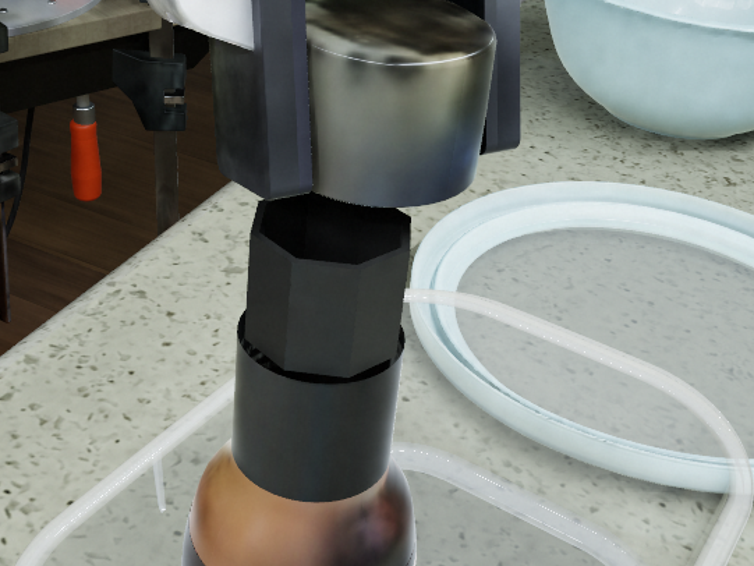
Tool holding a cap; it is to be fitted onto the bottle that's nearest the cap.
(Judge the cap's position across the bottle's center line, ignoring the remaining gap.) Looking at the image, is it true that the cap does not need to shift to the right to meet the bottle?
Yes

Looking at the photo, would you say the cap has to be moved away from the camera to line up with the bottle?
No

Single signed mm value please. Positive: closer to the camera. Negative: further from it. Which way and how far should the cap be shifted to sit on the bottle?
7
